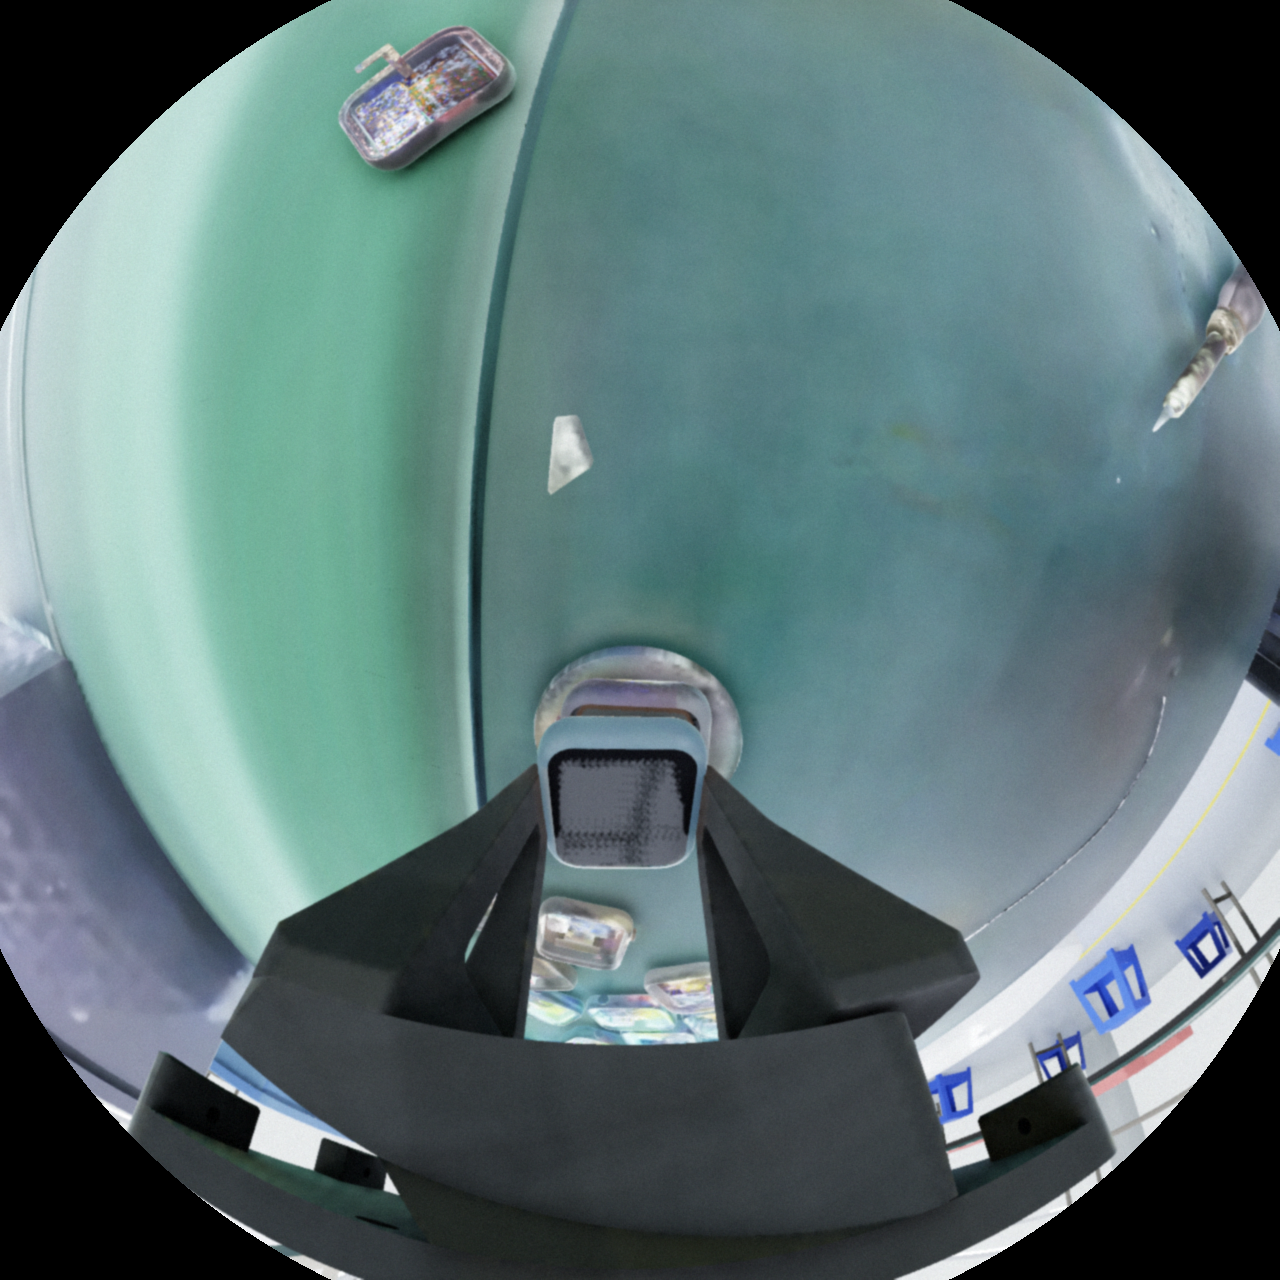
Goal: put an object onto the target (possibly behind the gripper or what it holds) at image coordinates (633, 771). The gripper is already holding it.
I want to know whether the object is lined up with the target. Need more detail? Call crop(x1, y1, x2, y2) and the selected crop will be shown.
crop(520, 600, 820, 900)
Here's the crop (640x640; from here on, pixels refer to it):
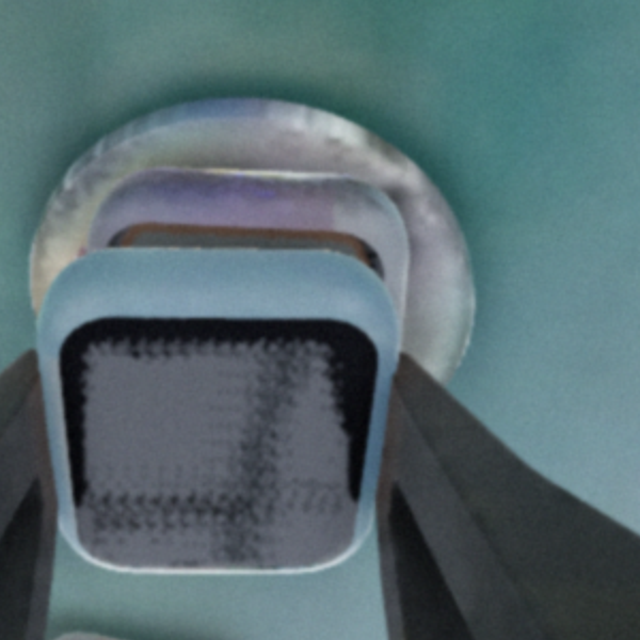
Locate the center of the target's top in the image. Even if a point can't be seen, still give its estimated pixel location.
(243, 365)
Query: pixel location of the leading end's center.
(216, 402)
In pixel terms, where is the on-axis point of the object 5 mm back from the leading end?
(216, 433)
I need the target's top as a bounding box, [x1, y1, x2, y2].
[95, 219, 393, 485]
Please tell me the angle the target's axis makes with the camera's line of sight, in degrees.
41 deg
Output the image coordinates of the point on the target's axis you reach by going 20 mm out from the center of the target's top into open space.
(222, 488)
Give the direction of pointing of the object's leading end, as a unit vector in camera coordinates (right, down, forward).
[-0.04, -0.42, 0.91]
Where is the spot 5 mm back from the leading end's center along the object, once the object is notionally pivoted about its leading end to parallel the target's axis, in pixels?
(210, 433)
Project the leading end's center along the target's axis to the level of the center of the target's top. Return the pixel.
(223, 363)
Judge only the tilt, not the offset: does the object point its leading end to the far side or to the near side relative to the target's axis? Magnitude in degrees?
far side, 1 deg
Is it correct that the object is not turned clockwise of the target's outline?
No
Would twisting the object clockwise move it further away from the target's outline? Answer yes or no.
Yes
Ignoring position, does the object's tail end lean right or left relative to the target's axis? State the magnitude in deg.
right, 8 deg
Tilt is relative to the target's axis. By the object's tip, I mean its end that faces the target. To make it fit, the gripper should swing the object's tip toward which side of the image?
Right
